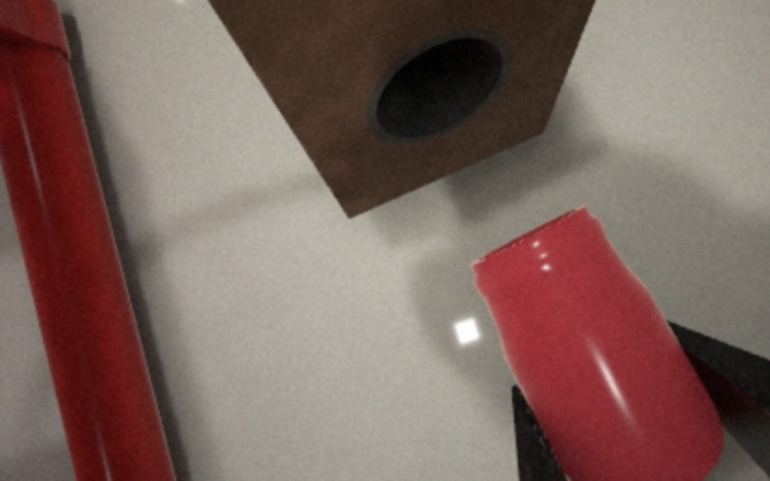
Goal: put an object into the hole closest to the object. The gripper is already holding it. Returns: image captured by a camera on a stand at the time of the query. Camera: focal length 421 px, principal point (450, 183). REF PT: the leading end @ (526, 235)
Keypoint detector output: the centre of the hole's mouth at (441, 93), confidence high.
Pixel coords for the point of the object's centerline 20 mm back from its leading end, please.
(581, 336)
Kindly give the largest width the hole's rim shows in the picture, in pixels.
141 px
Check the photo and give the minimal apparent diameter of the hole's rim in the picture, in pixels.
78 px
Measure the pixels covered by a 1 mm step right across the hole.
4.8
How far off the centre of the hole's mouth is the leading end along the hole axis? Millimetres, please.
34.2 mm
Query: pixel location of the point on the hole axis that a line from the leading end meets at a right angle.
(524, 234)
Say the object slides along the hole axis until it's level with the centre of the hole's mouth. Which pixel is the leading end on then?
(444, 96)
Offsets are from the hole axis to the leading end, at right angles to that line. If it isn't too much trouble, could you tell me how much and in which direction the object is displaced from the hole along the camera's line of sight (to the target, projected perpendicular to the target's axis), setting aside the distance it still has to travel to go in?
1.9 mm away from the camera
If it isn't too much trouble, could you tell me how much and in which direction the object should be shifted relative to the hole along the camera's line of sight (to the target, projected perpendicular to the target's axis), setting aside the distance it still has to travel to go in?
1.9 mm toward the camera
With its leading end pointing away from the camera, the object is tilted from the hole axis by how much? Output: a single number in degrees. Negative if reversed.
-13
